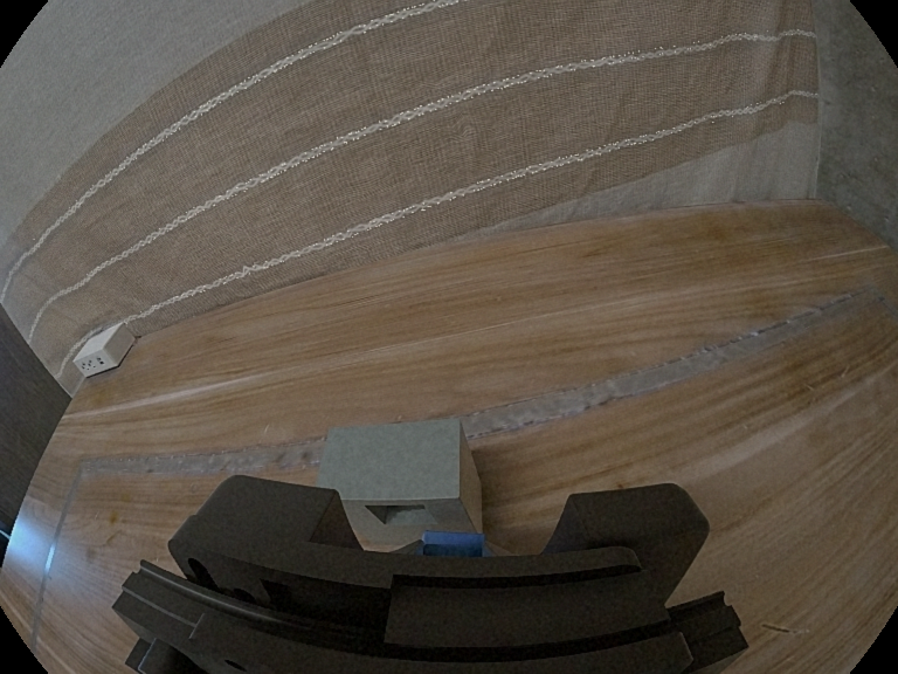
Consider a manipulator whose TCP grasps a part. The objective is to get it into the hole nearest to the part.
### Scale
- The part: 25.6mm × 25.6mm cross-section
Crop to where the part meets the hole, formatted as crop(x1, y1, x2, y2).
crop(290, 384, 580, 674)
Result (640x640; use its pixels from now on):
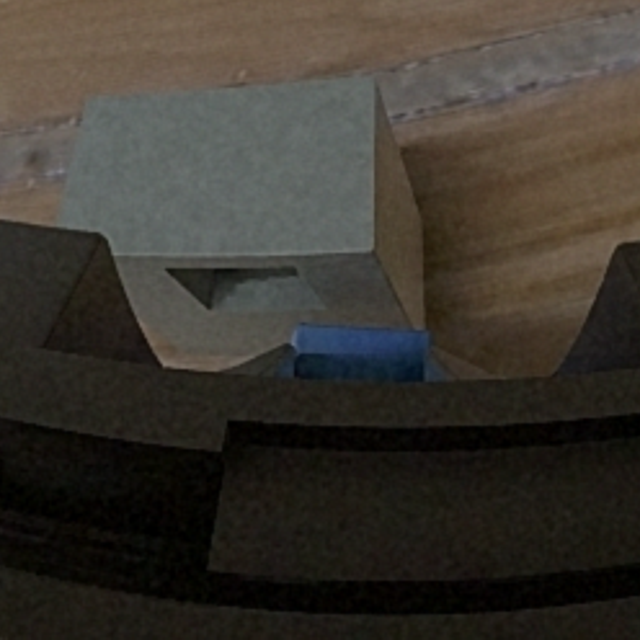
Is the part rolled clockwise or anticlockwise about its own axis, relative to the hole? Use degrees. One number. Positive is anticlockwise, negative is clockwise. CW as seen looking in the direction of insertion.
-20
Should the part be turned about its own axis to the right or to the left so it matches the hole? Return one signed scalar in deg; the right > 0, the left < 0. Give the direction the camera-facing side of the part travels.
-20
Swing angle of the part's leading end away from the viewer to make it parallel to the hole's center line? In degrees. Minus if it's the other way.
2
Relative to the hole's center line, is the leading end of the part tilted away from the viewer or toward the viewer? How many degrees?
toward, 2 deg
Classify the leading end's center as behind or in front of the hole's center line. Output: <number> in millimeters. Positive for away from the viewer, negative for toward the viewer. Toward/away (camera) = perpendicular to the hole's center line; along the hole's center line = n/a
1.9
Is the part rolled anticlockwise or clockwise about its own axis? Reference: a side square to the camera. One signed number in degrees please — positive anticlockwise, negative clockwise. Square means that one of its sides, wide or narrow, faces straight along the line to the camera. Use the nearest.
-8
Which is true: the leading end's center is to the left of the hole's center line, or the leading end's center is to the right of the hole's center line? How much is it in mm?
right, 22.1 mm
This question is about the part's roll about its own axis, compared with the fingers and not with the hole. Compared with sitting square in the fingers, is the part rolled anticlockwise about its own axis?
no
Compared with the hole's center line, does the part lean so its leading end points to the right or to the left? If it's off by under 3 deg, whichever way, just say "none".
none
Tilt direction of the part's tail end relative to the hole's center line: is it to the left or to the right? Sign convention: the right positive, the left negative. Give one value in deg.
0
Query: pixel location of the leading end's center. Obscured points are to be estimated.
(354, 341)
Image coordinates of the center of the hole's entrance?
(248, 291)
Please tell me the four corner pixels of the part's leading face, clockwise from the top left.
(297, 322), (431, 329), (403, 357), (286, 350)
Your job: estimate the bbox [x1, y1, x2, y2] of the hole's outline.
[162, 266, 328, 310]
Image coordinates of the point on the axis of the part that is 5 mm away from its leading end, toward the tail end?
(354, 364)
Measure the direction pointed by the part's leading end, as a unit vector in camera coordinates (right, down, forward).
[0.03, -0.70, 0.72]
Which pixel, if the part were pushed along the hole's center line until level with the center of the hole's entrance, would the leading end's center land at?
(355, 300)
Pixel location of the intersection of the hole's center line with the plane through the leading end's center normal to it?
(244, 332)
